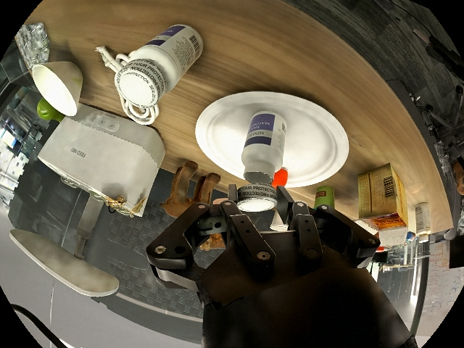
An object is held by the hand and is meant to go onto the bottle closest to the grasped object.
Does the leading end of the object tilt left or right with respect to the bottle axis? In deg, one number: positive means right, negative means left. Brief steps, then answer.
Leading end at (255, 191)
10 mm back along its center line: (256, 200)
If it were straight, that would be at (253, 200)
The difference has a component of 2.7 px right
At about 1.04 px/mm, that's 2.7 / 1.04 = 2.6 mm
Its rear end leans asin(2.6 / 10) = 15° that way, so its leading end points left
=> -15

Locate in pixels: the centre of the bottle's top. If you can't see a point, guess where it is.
(258, 178)

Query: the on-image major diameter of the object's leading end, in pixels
40

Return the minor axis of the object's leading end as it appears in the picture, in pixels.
16

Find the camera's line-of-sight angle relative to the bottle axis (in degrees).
64

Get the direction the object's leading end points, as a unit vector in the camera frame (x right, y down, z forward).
[0.00, -0.87, 0.50]

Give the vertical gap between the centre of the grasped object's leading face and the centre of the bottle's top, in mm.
15.5

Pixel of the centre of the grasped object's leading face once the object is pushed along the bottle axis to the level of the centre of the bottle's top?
(258, 177)
